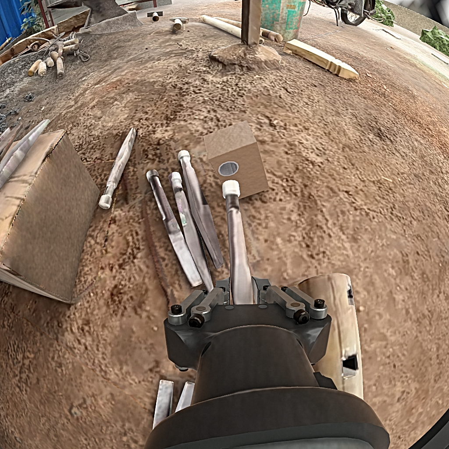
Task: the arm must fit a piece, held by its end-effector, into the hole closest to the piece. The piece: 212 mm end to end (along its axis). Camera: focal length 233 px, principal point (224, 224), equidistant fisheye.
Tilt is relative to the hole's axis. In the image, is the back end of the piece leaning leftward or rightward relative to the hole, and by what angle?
Leftward, 8°
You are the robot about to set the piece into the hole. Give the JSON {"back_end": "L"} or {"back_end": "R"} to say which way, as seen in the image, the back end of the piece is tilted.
{"back_end": "L"}
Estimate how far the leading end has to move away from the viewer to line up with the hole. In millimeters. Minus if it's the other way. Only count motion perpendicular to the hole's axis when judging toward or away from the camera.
-5.8
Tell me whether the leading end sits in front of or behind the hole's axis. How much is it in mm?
Behind, 5.8 mm
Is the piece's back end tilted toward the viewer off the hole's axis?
No
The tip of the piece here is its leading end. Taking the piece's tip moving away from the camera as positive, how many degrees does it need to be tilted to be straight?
2°
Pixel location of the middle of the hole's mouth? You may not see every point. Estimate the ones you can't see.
(228, 168)
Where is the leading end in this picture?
(230, 184)
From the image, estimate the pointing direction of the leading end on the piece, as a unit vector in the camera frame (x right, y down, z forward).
[-0.07, -0.88, 0.48]
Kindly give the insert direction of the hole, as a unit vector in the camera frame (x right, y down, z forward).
[-0.19, -0.83, 0.52]
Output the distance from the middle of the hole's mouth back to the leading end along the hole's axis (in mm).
20.0 mm
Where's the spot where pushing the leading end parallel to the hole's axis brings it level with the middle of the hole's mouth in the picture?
(227, 172)
